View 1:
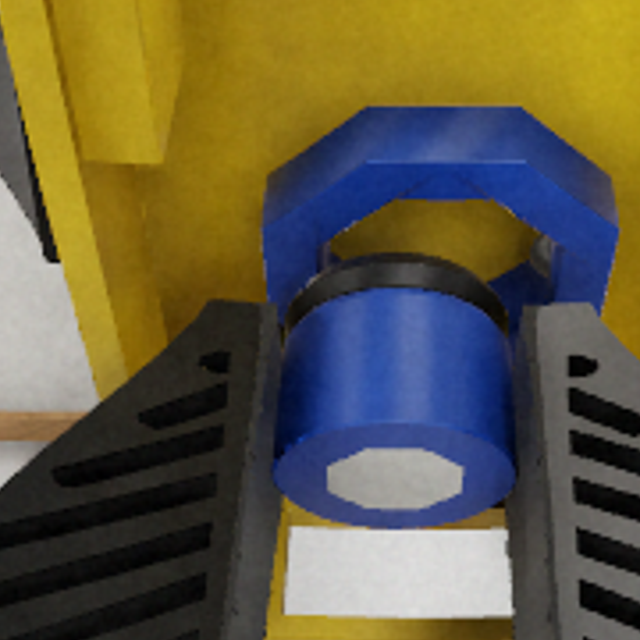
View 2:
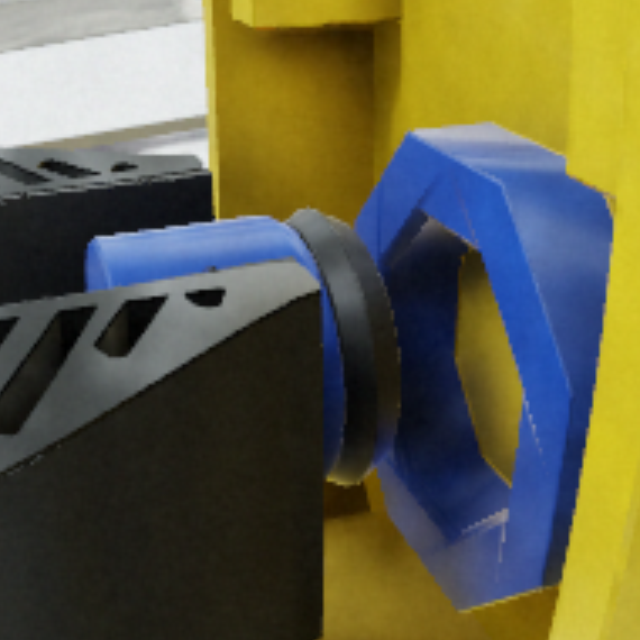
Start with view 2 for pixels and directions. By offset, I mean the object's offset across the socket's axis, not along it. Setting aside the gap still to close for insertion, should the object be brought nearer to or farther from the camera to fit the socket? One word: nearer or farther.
nearer

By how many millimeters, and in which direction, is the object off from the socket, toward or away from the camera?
3 mm away from the camera

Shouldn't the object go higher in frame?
No

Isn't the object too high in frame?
Yes

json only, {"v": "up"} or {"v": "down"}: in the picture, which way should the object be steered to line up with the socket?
{"v": "down"}
